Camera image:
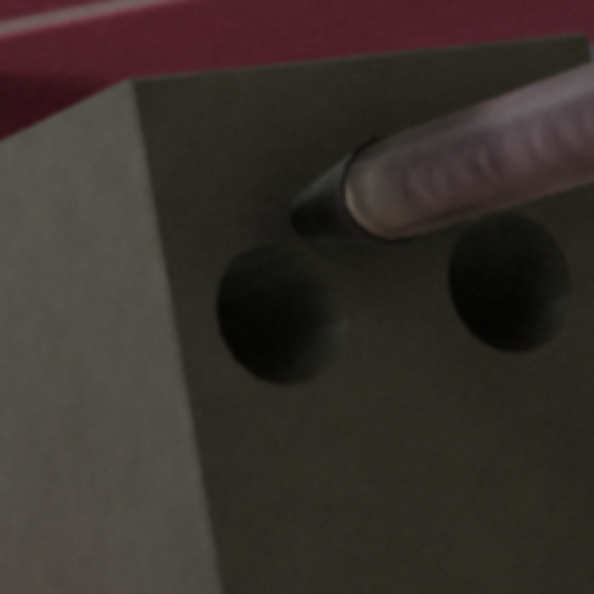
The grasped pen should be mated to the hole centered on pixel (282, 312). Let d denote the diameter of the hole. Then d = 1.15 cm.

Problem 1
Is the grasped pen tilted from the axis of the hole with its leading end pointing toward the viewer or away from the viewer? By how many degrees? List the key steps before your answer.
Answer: If it were straight, the grasped pen would be seen about 31° from end-on
It's seen about 22° from end-on
Its tail end leans 31 - 22 = 9° toward the viewer, so its leading end points away from the viewer
=> away, 9 degrees
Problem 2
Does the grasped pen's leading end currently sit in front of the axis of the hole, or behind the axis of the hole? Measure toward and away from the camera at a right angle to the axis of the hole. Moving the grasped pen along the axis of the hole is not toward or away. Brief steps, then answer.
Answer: Leading end at (309, 217), hole at (282, 312)
Gap along the axis ≈ 1.0 mm
Pushed straight in, it lands at (302, 219)
Its miss has a component of 50.2 px away from the viewer
Scale that way ≈ 11.13 px/mm
Offset = 50.2 / 11.13 = 4.5 mm
=> behind
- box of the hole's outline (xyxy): [217, 239, 347, 384]
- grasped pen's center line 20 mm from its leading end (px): (407, 184)
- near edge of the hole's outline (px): (220, 334)
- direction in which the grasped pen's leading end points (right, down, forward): [-0.26, 0.07, 0.96]
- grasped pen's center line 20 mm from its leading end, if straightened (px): (439, 167)
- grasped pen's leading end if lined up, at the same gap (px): (288, 310)
